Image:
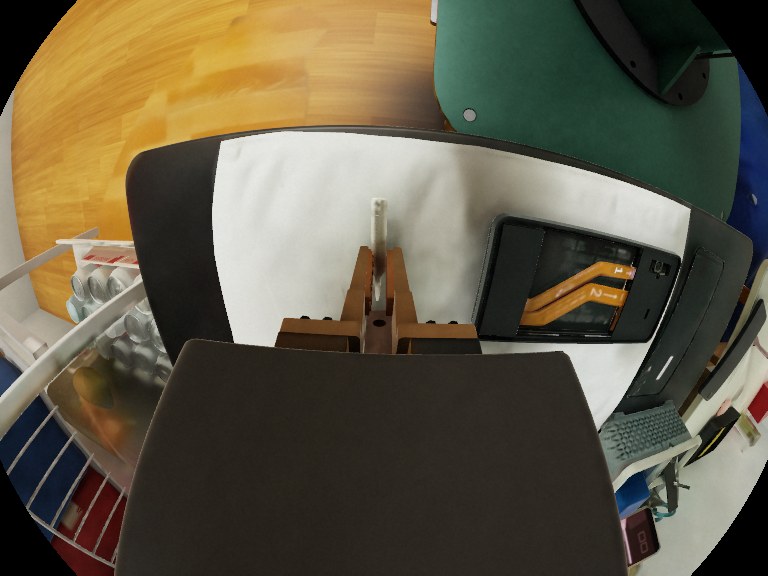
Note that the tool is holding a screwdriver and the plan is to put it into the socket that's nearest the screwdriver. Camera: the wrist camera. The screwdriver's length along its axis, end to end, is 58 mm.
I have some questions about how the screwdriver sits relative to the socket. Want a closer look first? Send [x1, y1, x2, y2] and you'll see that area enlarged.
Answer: [310, 210, 430, 330]
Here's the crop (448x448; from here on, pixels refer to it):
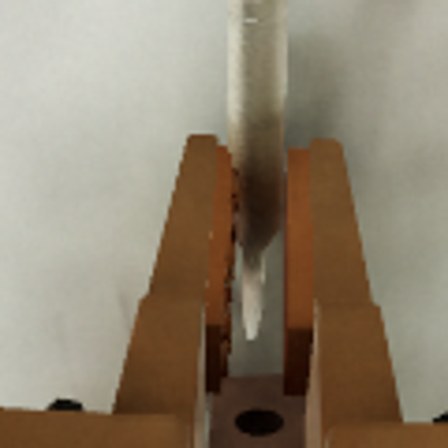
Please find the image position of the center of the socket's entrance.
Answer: (258, 422)
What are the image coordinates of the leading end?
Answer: (251, 337)
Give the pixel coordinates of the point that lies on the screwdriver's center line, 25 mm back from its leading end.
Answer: (254, 188)
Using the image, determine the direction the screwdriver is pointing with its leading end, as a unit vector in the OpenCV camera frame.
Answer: [-0.03, 0.84, 0.54]
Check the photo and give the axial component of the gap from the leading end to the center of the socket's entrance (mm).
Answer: 9.1
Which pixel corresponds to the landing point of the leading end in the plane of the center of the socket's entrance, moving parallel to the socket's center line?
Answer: (258, 373)
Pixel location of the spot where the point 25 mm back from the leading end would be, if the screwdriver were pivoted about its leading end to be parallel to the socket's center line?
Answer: (229, 222)
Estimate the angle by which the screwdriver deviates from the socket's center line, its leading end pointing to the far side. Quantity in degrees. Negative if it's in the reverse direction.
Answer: -16
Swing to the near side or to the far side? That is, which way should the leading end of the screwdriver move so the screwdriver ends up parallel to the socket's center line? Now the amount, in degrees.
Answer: 16° to the far side
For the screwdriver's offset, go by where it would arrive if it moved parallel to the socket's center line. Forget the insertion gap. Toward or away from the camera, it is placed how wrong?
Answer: Too far away from the camera
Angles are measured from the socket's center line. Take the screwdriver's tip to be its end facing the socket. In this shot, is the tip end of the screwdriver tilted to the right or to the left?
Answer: It's tilted to the left.
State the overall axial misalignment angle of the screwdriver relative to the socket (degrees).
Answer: 19
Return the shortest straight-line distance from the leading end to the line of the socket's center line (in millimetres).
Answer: 9.1
